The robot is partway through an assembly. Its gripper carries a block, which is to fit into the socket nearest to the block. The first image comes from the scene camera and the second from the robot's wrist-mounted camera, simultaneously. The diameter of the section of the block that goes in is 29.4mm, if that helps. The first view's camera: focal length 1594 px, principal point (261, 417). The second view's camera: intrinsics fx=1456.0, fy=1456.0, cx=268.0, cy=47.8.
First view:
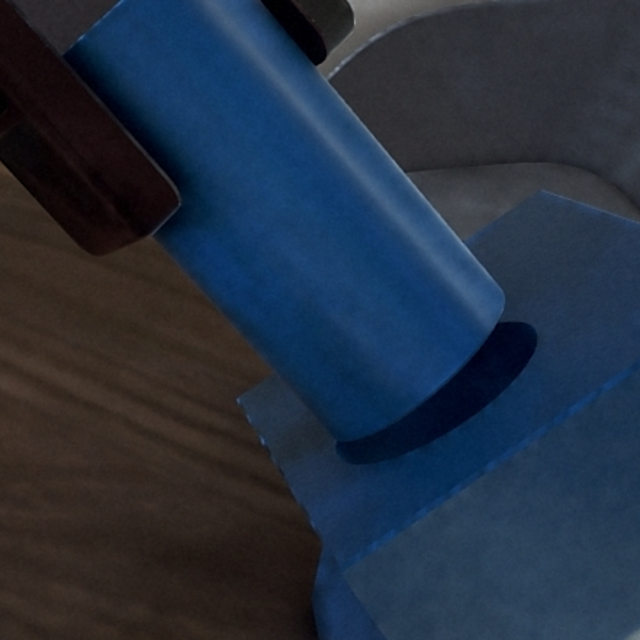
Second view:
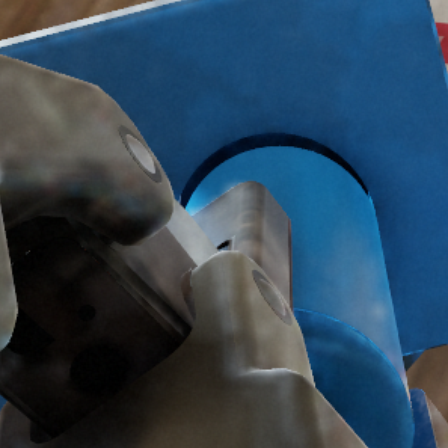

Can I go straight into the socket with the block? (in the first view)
No. Tilt the block's tail end 8° right, pivoting on its leading end. Move the block 1 mm to the far side. Then slide it straight in.
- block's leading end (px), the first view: (417, 365)
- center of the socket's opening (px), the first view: (434, 391)
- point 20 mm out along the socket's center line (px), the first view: (354, 268)
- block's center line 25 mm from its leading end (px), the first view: (294, 223)
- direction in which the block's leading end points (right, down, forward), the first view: [0.65, 0.72, 0.25]
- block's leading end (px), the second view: (279, 240)
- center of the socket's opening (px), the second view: (275, 234)
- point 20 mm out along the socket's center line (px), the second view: (275, 265)
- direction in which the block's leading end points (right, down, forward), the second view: [0.01, -0.22, 0.97]
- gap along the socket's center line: 5 mm
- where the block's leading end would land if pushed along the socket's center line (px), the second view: (279, 233)
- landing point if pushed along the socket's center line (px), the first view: (435, 392)
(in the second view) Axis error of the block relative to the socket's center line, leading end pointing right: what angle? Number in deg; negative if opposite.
+1
